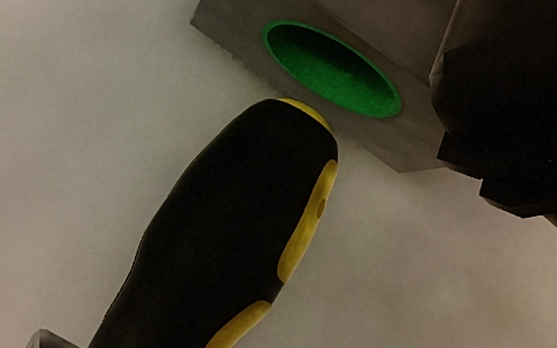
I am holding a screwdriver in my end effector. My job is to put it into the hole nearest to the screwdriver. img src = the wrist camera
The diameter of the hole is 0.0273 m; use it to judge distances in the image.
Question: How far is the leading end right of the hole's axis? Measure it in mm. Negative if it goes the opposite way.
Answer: 0.9
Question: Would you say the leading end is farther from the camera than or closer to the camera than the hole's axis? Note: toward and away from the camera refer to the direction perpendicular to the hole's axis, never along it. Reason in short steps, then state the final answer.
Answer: Leading end at (309,110), hole at (328,71)
Gap along the axis ≈ 7.9 mm
Pushed straight in, it lands at (330,77)
Its miss has a component of 4.8 px farther from the camera
Scale that way ≈ 1.9 px/mm
Offset = 4.8 / 1.9 = 2.5 mm
Answer: Farther
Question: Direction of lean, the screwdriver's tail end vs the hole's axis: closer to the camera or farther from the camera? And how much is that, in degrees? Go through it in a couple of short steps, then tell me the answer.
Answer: If it were straight, the screwdriver would be seen about 72° from end-on
It's seen about 73° from end-on
Its tail end leans 73 - 72 = 1° farther from the camera, so its leading end points closer to the camera
Answer: 1 degree farther
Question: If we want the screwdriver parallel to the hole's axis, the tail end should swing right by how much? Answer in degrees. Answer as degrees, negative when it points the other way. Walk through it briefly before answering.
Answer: Leading end at (309,110)
30 mm back along its center line: (220,246)
If it were straight, that would be at (221,246)
The difference has a component of 1.0 px left
At about 5.69 px/mm, that's 1.0 / 5.69 = 0.2 mm
Its tail end leans asin(0.2 / 30) = 0° that way
Answer: 0
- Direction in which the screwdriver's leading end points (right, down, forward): [0.55, -0.79, 0.27]
